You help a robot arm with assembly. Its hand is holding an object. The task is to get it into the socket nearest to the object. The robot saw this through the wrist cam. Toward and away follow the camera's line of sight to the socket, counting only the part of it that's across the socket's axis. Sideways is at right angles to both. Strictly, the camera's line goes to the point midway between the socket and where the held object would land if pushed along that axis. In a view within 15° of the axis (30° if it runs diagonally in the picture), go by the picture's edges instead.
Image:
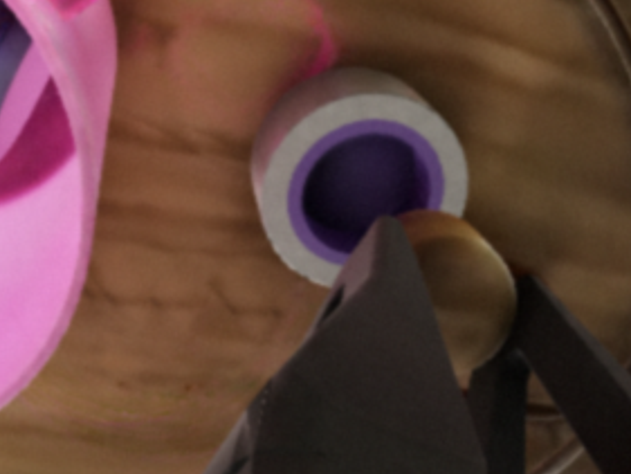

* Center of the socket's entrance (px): (367, 195)
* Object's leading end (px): (419, 276)
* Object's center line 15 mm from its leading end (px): (437, 301)
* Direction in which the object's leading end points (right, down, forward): [-0.30, -0.33, 0.90]
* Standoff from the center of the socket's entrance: 48 mm
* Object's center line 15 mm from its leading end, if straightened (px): (444, 316)
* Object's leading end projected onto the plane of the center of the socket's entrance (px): (363, 182)

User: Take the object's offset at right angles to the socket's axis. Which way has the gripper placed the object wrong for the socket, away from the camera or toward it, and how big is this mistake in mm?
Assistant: Toward the camera, 3 mm.

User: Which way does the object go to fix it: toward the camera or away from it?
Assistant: Away from the camera, 3 mm.

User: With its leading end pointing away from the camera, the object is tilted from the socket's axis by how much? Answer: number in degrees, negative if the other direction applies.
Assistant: 12

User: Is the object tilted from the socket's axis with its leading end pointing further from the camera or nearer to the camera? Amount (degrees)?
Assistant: 12° further
